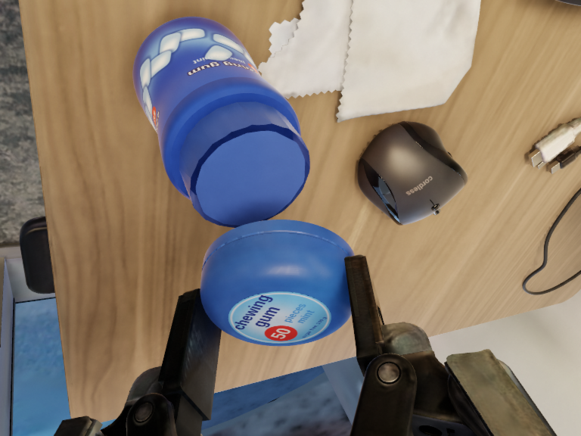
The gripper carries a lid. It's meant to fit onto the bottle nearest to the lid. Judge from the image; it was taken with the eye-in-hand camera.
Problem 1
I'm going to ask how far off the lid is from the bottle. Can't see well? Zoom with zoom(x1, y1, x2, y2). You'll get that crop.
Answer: zoom(130, 50, 420, 340)
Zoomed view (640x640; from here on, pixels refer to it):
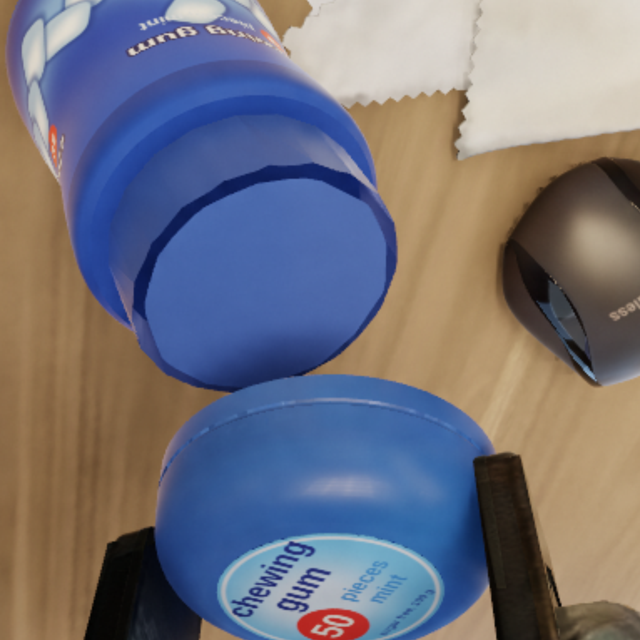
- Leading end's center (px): (331, 481)
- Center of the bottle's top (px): (271, 291)
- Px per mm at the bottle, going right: 6.0
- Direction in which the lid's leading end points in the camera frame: [-0.01, -0.73, 0.68]
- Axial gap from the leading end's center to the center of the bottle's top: 27 mm
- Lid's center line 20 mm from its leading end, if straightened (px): (381, 577)
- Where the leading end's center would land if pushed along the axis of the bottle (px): (275, 375)
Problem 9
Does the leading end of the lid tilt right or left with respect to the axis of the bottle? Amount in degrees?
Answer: Right, 22°
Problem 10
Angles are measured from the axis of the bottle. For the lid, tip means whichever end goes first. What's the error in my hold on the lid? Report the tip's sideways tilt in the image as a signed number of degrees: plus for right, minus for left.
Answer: 22°
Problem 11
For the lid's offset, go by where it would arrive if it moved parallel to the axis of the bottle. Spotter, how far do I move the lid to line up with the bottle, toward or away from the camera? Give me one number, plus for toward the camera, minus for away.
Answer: +18 mm
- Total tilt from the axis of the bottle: 22°
